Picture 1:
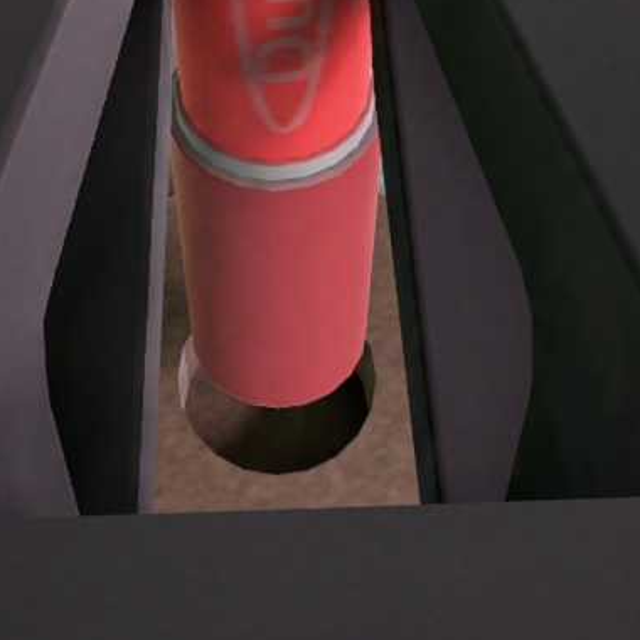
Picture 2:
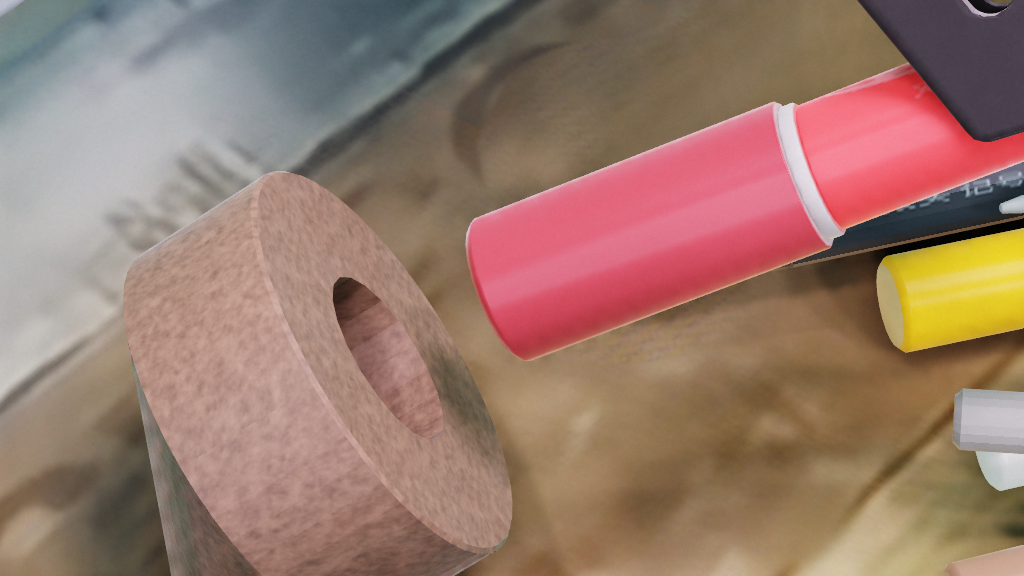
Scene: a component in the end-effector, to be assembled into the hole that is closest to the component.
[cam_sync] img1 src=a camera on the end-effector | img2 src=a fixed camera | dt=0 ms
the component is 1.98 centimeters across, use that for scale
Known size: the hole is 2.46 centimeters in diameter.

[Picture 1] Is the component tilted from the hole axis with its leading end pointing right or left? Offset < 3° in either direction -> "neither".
neither

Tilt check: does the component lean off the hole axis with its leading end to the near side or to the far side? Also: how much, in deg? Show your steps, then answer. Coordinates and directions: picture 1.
If it were straight, the component would be seen about 18° from end-on
It's seen about 29° from end-on
Its tail end leans 29 - 18 = 11° to the far side, so its leading end points to the near side
So: 11° to the near side
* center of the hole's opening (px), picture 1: (277, 377)
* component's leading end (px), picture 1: (278, 332)
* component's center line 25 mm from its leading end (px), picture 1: (276, 213)
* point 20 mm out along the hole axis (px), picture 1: (278, 325)
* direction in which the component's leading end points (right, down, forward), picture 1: [0.00, 0.54, 0.84]
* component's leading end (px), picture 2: (495, 292)
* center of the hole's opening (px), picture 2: (388, 357)
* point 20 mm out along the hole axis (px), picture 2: (512, 281)
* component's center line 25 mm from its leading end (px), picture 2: (670, 225)
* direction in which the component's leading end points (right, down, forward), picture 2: [-0.90, 0.35, 0.26]
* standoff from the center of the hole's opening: 17.2 mm
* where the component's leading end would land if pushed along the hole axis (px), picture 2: (388, 358)
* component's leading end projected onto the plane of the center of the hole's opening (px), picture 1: (277, 376)

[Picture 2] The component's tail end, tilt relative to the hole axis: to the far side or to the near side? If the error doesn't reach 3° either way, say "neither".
neither

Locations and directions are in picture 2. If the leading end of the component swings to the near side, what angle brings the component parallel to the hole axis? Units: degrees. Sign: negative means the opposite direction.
-1
